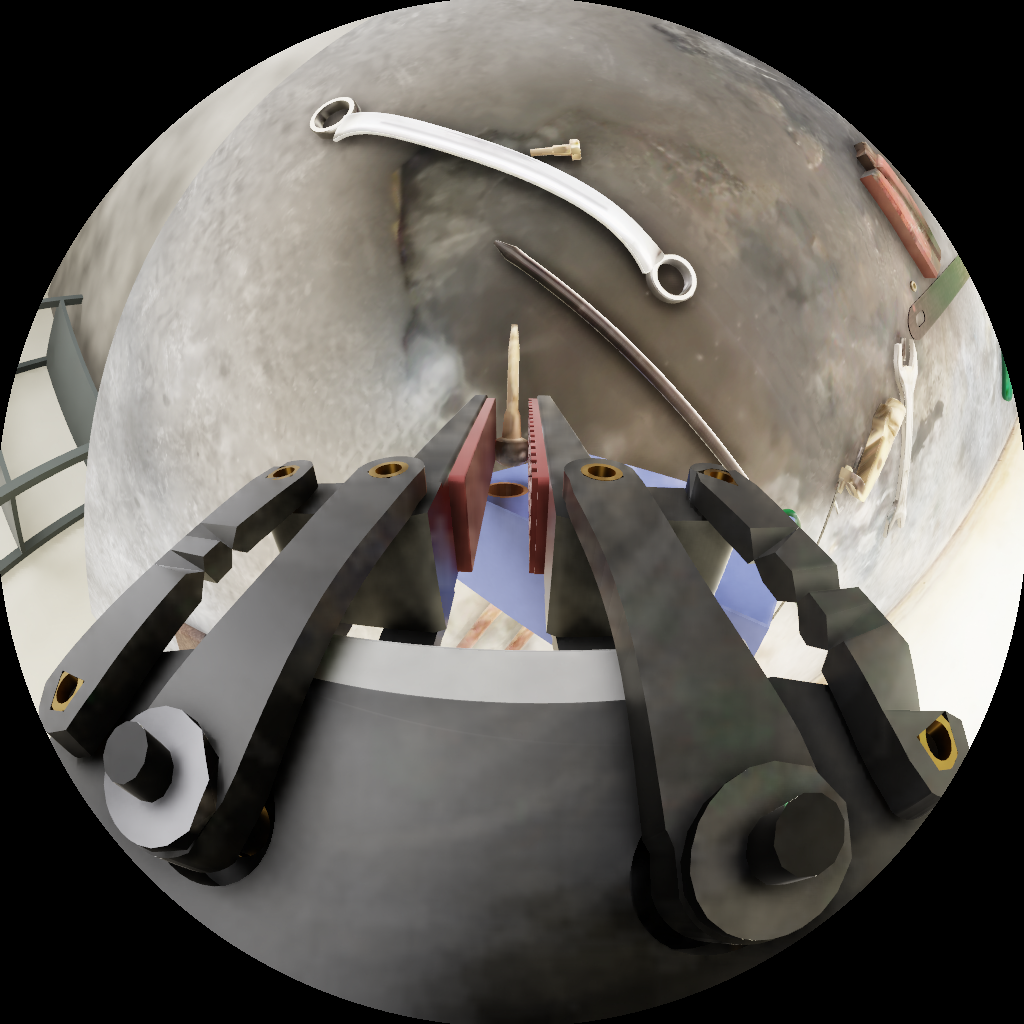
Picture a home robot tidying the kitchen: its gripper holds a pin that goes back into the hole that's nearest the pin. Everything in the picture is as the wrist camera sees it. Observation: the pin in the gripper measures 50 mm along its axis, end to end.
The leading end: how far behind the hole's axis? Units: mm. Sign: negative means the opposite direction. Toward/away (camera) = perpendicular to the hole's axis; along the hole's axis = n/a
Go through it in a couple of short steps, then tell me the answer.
Leading end at (511, 464), hole at (505, 489)
Gap along the axis ≈ 8.6 mm
Pushed straight in, it lands at (510, 487)
Its miss has a component of 2.6 px away from the viewer
Scale that way ≈ 0.96 px/mm
Offset = 2.6 / 0.96 = 2.7 mm
=> 2.7
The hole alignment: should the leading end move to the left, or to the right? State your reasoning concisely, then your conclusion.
Leading end at (511, 464), hole at (505, 489)
Gap along the axis ≈ 8.6 mm
Pushed straight in, it lands at (510, 487)
Its miss has a component of 5.6 px to the right
Scale that way ≈ 2.75 px/mm
Offset = 5.6 / 2.75 = 2.0 mm
=> left
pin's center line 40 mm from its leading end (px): (513, 351)
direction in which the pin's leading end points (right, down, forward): [-0.03, 0.92, 0.40]
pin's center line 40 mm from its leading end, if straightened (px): (512, 351)
